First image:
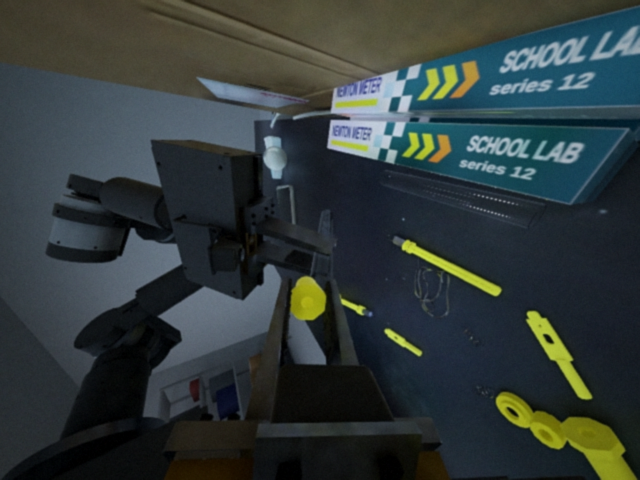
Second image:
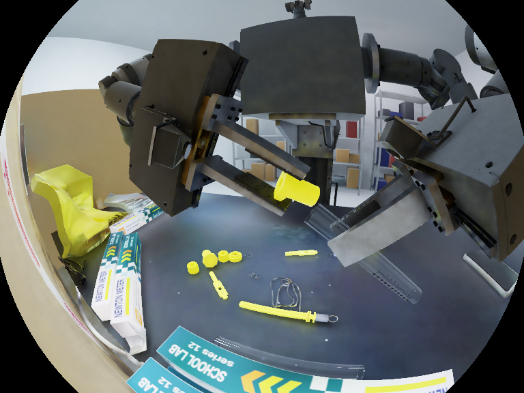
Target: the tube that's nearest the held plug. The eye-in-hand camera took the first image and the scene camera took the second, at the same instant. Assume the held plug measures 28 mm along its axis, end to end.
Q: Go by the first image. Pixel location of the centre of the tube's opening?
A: (321, 281)
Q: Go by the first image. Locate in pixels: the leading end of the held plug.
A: (306, 286)
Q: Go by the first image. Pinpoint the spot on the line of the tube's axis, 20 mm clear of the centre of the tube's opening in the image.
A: (319, 300)
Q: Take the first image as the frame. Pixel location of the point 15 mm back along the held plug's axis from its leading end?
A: (306, 294)
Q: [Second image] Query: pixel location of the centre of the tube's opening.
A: (311, 212)
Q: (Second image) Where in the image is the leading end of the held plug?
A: (314, 196)
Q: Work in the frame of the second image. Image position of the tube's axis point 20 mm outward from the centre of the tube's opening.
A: (291, 196)
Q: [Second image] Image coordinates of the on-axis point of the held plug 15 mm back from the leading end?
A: (297, 189)
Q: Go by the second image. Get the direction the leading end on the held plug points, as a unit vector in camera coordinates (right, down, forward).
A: [0.92, 0.36, 0.15]
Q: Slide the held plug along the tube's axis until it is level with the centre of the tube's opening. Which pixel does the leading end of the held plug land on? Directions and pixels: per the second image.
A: (320, 201)
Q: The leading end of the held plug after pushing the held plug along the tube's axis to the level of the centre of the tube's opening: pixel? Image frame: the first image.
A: (307, 281)
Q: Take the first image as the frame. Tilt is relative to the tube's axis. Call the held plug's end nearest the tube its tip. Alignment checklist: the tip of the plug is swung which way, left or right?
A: left
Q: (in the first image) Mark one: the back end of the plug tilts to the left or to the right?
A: right
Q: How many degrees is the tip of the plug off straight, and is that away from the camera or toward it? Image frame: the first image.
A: 22°, away from the camera
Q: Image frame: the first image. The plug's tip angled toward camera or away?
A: away
